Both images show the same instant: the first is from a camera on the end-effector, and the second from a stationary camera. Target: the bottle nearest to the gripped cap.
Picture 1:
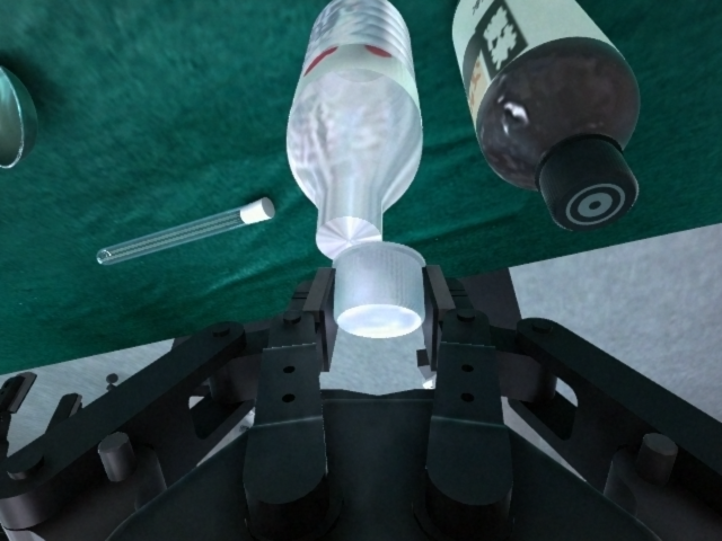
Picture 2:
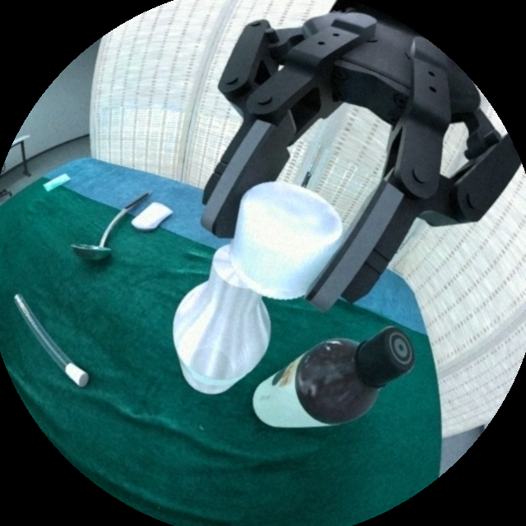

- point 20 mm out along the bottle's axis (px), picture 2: (256, 225)
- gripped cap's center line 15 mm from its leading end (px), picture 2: (289, 225)
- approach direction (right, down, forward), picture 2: [-0.30, 0.68, 0.67]
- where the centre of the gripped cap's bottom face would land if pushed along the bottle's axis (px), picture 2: (265, 279)
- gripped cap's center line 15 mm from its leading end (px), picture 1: (379, 304)
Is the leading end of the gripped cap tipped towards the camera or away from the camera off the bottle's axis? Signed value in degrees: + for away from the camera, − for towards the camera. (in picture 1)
-9
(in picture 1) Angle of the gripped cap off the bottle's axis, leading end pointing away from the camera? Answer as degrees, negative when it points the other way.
-9
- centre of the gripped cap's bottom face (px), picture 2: (277, 256)
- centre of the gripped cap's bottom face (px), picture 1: (378, 267)
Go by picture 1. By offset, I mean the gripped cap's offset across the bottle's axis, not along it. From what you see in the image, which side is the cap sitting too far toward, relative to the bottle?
The right
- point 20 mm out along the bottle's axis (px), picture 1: (346, 281)
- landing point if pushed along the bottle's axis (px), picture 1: (378, 241)
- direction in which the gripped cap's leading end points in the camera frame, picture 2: [-0.21, 0.60, 0.77]
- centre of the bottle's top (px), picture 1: (349, 241)
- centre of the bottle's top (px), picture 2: (243, 263)
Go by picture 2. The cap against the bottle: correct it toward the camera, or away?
away
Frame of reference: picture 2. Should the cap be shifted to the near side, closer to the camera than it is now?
No
